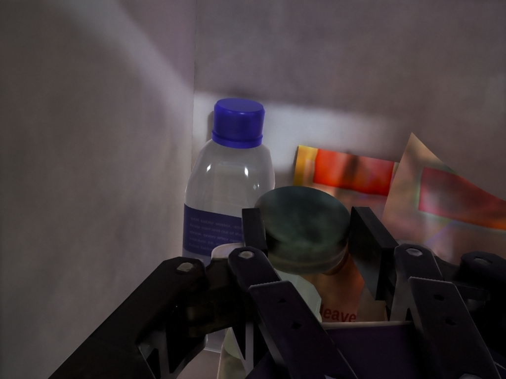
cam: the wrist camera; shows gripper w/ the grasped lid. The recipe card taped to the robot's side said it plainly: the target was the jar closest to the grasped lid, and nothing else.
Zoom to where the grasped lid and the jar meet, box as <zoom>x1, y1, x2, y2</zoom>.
<zoom>230, 150, 420, 340</zoom>
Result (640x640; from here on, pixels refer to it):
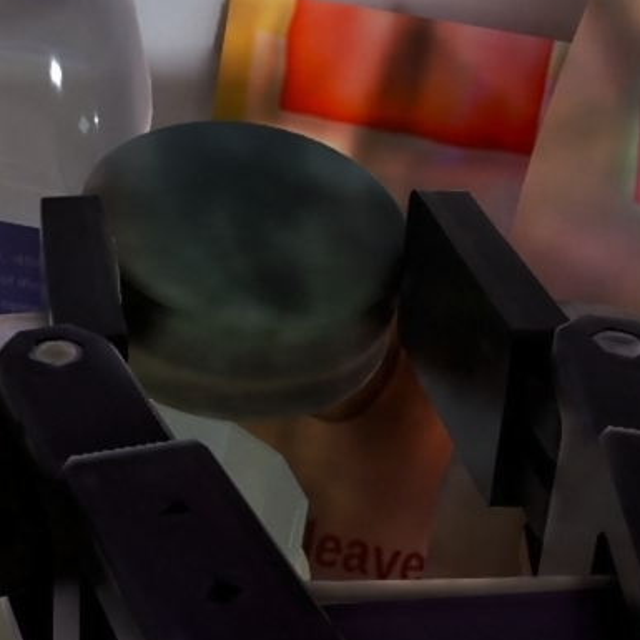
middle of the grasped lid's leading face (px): (227, 302)
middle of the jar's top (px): (175, 490)
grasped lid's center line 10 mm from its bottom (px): (237, 245)
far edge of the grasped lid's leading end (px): (243, 206)
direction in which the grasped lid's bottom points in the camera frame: [-0.07, 0.83, 0.56]
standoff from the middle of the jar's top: 31.9 mm
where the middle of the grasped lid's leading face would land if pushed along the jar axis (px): (194, 478)
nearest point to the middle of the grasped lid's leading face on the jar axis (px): (207, 312)

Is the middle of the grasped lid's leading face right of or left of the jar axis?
right

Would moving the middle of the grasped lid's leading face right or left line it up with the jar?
left

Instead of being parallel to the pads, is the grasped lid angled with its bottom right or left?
left

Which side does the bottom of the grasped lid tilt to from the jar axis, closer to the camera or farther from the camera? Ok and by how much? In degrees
7° farther

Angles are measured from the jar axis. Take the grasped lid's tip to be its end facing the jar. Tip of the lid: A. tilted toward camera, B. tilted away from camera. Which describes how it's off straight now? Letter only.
B

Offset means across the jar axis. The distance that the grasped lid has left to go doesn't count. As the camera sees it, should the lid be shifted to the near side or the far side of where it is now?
the near side

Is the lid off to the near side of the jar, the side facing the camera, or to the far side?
far
